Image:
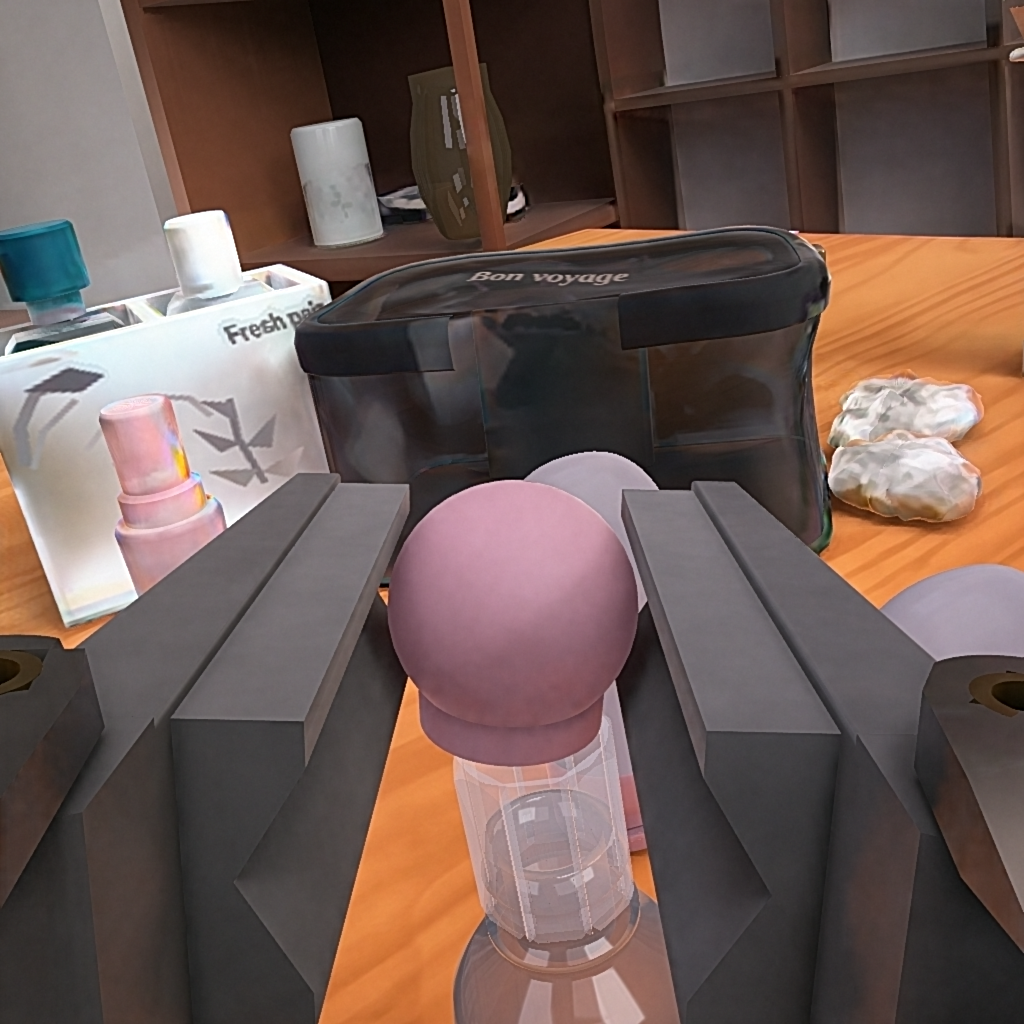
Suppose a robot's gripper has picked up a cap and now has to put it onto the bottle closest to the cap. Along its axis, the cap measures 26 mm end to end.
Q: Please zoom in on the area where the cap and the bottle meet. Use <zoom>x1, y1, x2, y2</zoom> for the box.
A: <zoom>380, 450, 900, 970</zoom>
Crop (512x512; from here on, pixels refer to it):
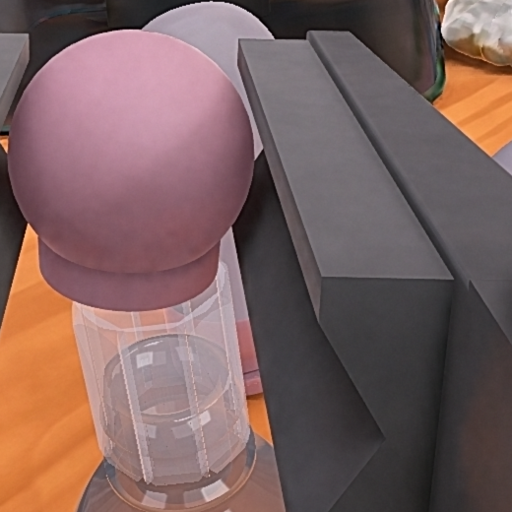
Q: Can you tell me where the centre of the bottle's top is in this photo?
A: (149, 283)
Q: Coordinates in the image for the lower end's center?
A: (128, 262)
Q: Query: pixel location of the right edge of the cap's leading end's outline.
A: (217, 260)
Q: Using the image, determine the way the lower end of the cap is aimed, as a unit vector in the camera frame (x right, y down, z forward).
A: [-0.02, 0.94, 0.34]
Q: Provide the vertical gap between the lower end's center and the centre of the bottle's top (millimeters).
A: 5
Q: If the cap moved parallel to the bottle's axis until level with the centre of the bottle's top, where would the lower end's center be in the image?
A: (135, 299)
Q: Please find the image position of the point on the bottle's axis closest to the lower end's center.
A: (142, 247)
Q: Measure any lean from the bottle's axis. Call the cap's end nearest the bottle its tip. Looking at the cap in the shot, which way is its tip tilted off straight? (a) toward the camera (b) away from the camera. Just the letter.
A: a
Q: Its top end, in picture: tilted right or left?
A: right
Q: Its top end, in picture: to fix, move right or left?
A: left
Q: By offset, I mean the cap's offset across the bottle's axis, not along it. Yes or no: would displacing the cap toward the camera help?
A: No
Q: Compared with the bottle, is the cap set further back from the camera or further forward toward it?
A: Further forward
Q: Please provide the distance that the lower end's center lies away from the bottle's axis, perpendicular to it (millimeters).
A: 3
